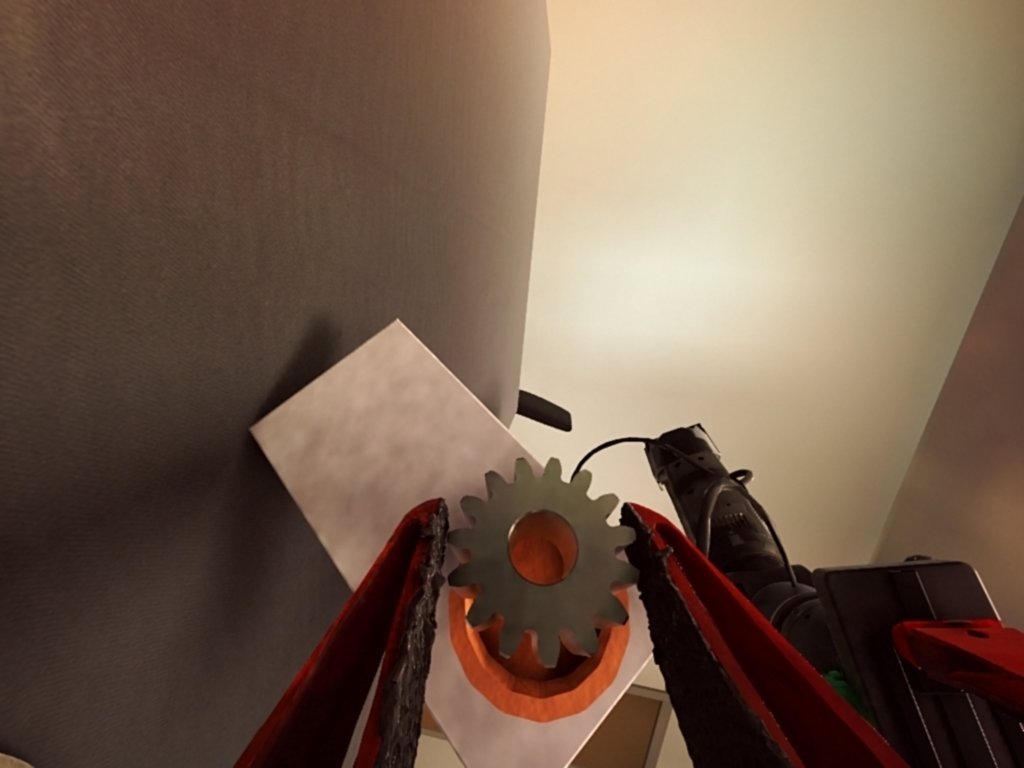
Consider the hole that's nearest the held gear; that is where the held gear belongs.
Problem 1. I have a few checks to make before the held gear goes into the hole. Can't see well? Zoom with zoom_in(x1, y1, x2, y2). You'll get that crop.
zoom_in(280, 270, 750, 740)
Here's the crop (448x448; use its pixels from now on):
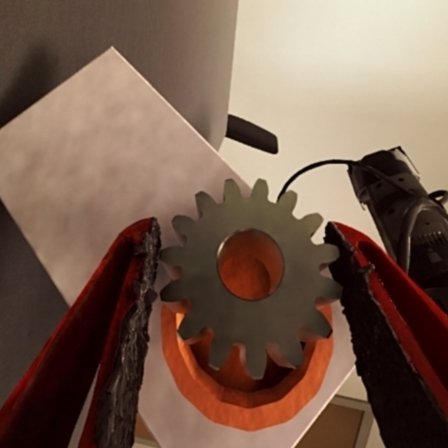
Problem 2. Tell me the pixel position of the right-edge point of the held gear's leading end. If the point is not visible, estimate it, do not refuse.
[318, 282]
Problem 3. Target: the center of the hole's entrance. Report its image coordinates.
[245, 319]
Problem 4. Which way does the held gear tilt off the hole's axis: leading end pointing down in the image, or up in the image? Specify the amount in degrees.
9.8 degrees down
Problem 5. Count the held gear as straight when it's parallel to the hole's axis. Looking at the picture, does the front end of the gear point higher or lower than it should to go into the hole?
lower
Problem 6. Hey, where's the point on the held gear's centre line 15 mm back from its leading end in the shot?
[247, 271]
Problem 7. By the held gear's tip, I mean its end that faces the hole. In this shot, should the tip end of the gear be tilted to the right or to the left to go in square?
It should be tilted to the right.
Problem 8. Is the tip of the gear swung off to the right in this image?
No.
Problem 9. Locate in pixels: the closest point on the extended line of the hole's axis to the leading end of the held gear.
[245, 325]
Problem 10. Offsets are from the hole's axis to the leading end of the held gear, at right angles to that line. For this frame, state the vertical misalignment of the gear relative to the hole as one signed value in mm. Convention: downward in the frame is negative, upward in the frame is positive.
+10.9 mm
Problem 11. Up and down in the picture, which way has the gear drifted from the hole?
Up
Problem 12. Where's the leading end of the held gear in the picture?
[244, 281]
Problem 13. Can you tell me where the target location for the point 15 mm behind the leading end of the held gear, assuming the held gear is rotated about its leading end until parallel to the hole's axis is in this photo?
[244, 282]
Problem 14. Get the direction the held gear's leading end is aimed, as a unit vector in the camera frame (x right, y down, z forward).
[0.00, 0.57, 0.82]
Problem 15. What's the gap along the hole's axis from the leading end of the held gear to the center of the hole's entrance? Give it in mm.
Hard to tell when looking along the axis: roughly 8 to 22 mm. A side view would settle it.
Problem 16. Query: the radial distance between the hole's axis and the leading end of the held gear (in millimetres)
10.9
